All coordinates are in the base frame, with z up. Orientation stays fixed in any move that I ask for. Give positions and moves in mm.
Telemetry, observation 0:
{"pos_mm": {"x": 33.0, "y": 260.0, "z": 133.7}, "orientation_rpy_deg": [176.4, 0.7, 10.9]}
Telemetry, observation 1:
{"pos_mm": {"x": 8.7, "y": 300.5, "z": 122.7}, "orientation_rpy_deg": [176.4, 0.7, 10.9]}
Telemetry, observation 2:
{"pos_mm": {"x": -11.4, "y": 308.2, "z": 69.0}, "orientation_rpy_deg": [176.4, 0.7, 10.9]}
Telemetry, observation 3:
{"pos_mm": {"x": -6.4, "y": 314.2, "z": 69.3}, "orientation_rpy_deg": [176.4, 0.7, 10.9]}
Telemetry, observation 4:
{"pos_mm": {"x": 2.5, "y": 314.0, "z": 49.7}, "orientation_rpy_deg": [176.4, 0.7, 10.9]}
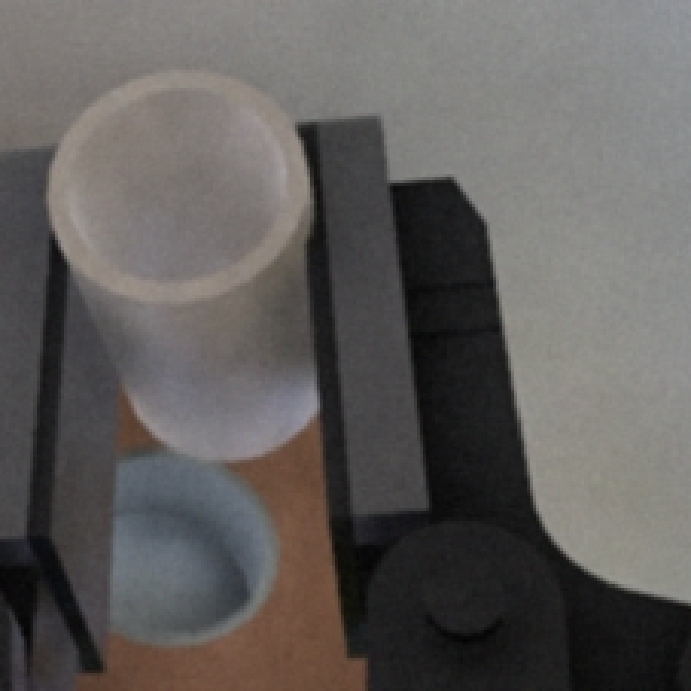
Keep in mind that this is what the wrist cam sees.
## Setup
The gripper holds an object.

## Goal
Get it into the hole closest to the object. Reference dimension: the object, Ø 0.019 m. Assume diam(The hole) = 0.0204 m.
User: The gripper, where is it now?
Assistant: {"x": 2.5, "y": 314.0, "z": 49.7}
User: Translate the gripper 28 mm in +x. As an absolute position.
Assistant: {"x": 30.5, "y": 314.0, "z": 49.7}
